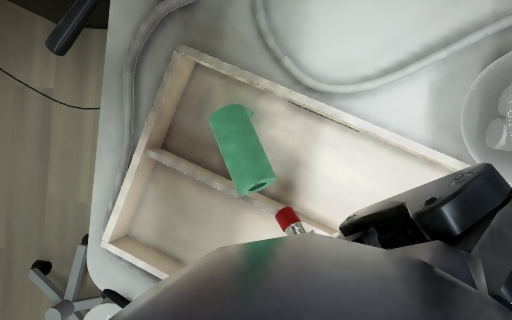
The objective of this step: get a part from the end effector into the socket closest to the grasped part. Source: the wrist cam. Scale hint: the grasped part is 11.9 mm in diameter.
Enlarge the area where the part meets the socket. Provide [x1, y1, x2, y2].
[210, 140, 330, 260]
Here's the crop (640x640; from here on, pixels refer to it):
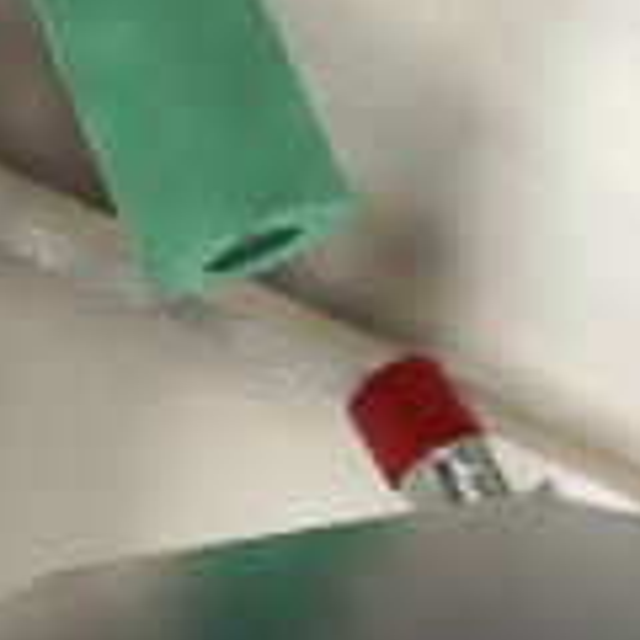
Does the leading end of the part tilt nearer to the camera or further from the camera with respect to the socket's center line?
further
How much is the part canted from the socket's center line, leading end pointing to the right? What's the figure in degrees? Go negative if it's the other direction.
-8
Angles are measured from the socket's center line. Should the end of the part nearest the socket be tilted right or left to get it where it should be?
right
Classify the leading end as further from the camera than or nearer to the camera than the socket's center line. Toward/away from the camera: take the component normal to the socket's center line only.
nearer
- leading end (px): (385, 376)
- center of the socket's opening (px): (253, 250)
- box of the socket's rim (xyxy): [204, 226, 302, 273]
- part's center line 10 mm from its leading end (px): (432, 451)
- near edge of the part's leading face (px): (376, 358)
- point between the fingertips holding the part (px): (537, 602)
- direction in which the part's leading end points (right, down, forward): [-0.47, -0.72, 0.52]
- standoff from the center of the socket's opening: 23 mm
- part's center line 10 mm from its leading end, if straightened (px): (422, 462)
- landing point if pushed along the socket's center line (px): (304, 193)
